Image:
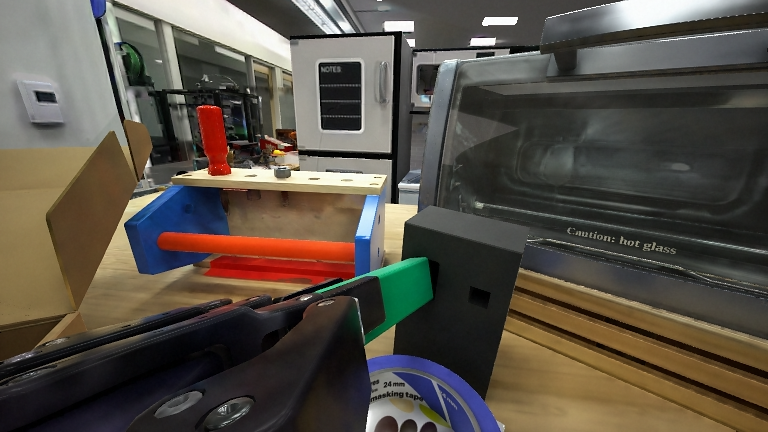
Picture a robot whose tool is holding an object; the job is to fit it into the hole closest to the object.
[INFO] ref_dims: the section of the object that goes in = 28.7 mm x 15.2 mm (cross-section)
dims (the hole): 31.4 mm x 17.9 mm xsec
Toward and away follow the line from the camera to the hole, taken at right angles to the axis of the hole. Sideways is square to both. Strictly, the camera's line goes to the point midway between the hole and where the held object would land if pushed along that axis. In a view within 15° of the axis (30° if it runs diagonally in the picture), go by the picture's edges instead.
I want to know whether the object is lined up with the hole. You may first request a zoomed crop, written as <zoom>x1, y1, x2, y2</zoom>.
<zoom>350, 220, 500, 370</zoom>
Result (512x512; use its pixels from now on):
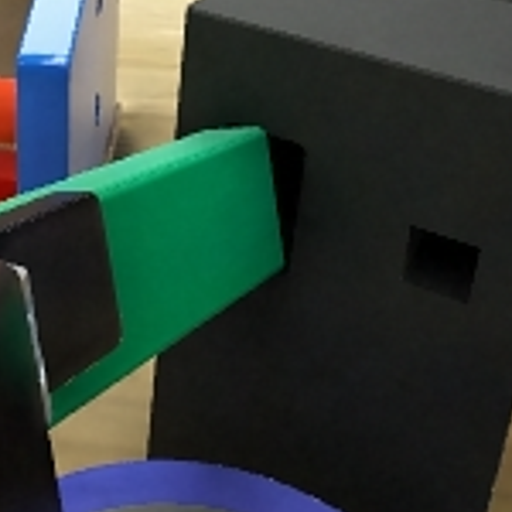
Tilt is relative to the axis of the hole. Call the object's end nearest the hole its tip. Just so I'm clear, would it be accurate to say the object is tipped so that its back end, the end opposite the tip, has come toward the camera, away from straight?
Yes
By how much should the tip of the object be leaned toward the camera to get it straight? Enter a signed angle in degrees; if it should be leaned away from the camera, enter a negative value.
9°
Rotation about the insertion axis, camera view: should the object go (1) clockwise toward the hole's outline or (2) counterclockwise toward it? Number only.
1
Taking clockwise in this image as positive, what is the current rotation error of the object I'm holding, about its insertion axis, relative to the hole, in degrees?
-21°
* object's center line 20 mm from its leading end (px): [193, 223]
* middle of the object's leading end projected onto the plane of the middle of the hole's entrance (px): [249, 190]
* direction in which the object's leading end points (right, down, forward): [0.56, -0.05, 0.83]
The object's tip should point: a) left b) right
a
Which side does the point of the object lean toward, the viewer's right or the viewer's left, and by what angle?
The viewer's right, 10°
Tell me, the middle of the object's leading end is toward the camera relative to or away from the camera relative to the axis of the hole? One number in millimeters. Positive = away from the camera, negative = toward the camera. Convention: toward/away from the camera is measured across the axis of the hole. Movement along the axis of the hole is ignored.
-1
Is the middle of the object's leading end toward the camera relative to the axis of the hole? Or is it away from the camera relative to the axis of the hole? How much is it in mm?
1 mm toward
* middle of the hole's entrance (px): [256, 199]
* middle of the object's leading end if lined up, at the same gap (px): [249, 208]
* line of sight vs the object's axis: 30°
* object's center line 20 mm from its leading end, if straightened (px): [198, 247]
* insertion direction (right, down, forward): [0.51, -0.28, 0.81]
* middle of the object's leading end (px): [242, 198]
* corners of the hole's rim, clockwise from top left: [223, 120], [306, 146], [287, 278], [210, 248]
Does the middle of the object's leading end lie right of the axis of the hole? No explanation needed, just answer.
no
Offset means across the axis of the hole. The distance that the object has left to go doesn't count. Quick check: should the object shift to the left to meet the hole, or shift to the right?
It should shift to the right.
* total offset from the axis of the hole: 2 mm
